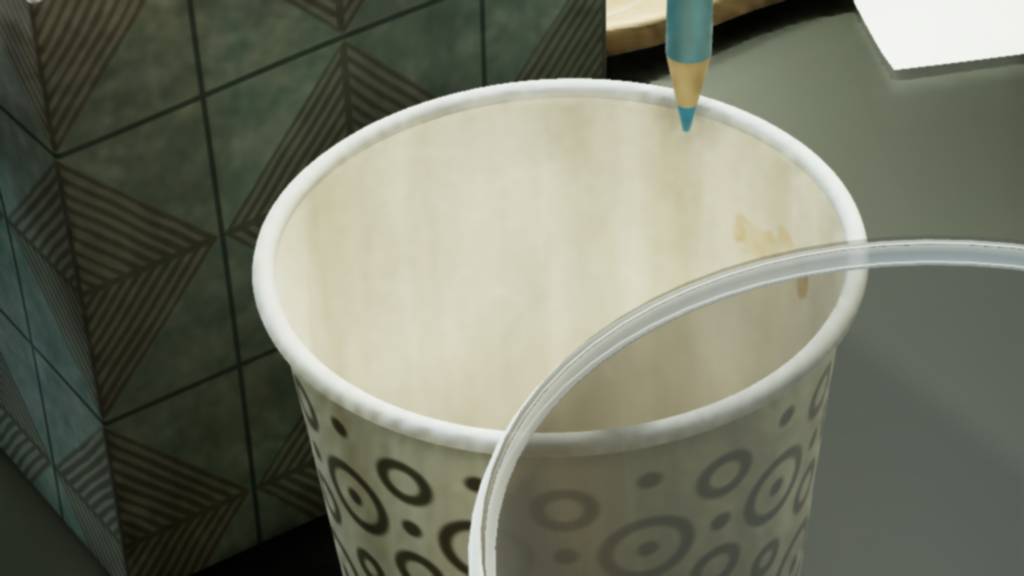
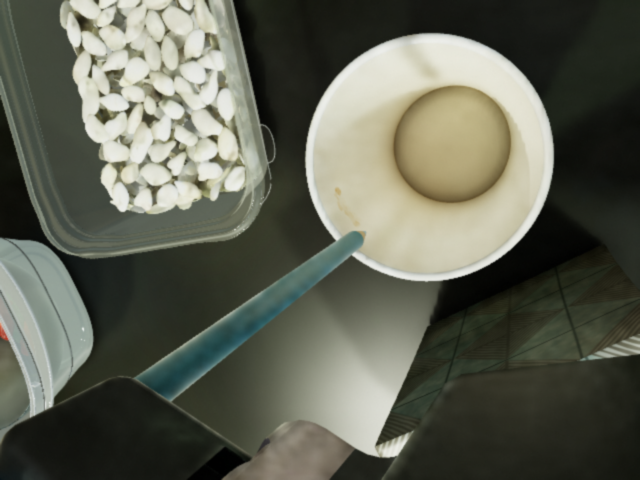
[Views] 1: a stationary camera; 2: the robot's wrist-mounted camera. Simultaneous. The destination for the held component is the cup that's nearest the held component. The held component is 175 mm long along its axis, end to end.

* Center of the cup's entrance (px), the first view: (559, 244)
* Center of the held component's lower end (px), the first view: (686, 131)
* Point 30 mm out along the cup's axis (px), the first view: (553, 71)
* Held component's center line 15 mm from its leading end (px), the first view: (688, 47)
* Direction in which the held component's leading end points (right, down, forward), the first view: [0.01, 0.80, 0.60]
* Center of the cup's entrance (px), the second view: (420, 163)
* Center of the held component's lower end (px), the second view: (365, 232)
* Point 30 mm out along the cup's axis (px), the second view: (406, 171)
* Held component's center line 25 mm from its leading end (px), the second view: (345, 246)
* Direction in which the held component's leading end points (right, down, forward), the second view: [0.34, -0.21, 0.92]
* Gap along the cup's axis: 0.8 mm
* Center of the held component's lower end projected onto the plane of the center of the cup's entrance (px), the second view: (365, 231)
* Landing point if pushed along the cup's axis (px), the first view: (686, 135)
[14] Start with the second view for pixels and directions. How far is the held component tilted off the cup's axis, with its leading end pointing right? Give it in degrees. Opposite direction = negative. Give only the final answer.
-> 1
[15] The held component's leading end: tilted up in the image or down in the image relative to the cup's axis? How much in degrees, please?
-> 0°
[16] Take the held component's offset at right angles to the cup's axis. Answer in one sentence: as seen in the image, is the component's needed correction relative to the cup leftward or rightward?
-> Its needed correction is rightward.
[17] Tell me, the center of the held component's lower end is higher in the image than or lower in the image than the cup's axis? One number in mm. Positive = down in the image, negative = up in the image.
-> 26.8
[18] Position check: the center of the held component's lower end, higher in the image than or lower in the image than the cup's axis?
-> Lower
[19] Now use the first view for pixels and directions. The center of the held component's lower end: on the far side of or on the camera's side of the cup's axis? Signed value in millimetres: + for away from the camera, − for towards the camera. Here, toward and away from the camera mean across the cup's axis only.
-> 27.5
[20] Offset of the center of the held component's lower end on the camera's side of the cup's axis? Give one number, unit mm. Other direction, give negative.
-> -27.5
